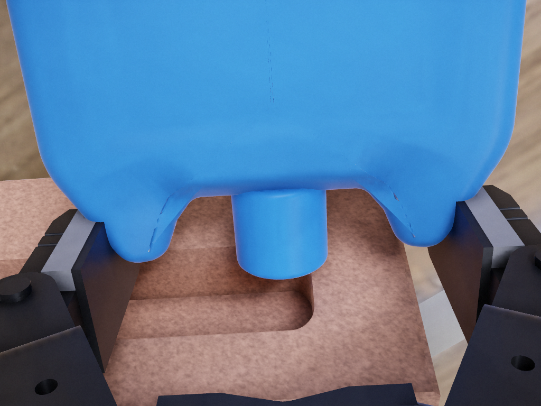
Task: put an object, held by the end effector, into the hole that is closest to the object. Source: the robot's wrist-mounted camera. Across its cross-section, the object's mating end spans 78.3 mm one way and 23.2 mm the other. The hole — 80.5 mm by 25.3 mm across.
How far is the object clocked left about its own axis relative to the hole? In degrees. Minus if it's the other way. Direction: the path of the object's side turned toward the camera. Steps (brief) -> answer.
Across its leading end, its midline runs from (237, 260) to (327, 256)
Matched to the hole, that would run from (237, 260) to (327, 256)
So it's rolled about 0°
Answer: 0
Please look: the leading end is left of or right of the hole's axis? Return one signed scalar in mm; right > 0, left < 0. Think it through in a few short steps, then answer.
Leading end at (282, 258), hole at (134, 292)
Gap along the axis ≈ 9.0 mm
Pushed straight in, it lands at (284, 285)
Its miss has a component of 148.6 px right
Scale that way ≈ 4.49 px/mm
Offset = 148.6 / 4.49 = 33.1 mm
Answer: 33.1
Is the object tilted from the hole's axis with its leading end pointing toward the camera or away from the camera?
toward
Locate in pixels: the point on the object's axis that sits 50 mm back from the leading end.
(268, 16)
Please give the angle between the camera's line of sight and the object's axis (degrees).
62 degrees
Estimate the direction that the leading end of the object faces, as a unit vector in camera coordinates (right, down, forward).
[0.06, 0.92, 0.40]
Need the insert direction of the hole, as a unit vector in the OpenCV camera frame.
[0.07, 0.74, 0.67]
